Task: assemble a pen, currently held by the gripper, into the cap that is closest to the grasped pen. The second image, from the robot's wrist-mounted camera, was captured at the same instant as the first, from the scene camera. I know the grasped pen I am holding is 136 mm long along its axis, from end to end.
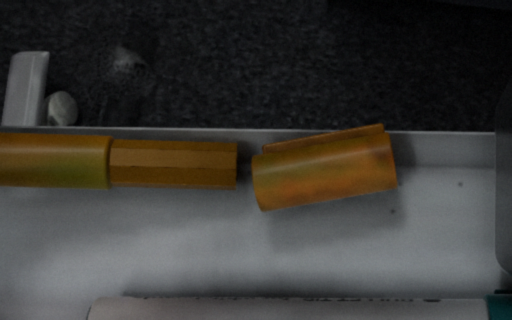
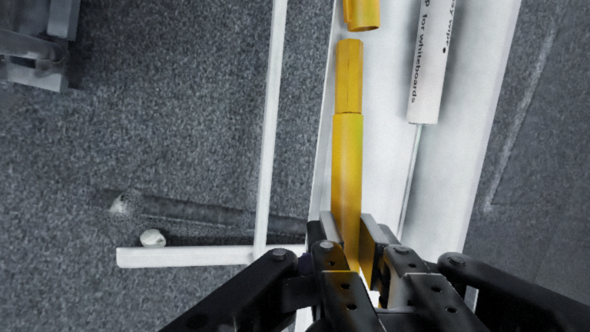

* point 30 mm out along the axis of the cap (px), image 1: (157, 200)
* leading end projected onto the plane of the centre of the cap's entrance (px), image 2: (349, 30)
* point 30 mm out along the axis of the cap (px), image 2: (365, 90)
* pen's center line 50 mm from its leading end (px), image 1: (64, 161)
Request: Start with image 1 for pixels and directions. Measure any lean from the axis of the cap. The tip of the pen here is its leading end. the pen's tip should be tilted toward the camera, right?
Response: yes
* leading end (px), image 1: (236, 166)
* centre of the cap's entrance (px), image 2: (363, 29)
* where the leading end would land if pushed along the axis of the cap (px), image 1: (256, 163)
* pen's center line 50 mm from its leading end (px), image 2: (347, 142)
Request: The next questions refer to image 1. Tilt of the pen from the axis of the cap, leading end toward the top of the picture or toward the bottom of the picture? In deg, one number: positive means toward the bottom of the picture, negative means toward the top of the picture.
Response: +11.2
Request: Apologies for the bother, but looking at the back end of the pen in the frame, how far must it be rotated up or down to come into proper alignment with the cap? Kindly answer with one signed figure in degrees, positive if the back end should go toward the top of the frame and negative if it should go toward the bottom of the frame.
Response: -11.2°
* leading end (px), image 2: (349, 43)
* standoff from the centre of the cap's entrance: 6 mm
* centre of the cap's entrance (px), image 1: (257, 184)
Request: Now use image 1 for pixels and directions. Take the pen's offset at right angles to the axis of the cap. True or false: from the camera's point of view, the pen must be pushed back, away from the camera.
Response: False
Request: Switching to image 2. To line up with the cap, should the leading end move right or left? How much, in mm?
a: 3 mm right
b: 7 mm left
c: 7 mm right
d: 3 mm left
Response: c
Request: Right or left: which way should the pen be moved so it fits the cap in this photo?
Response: right
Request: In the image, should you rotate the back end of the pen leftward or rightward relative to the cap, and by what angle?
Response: Rightward, 3.0°
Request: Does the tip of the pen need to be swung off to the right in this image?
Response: No.
